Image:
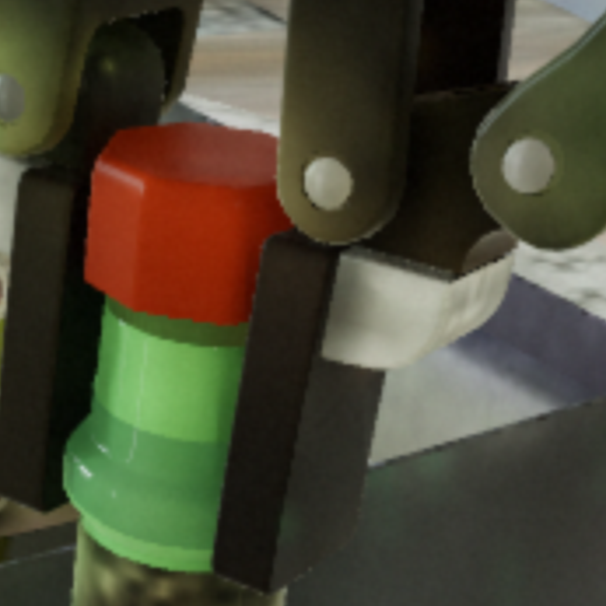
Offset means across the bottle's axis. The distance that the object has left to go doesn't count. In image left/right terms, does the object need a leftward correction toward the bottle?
No
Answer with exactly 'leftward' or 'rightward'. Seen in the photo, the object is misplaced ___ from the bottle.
leftward
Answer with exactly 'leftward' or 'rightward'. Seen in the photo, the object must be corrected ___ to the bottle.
rightward
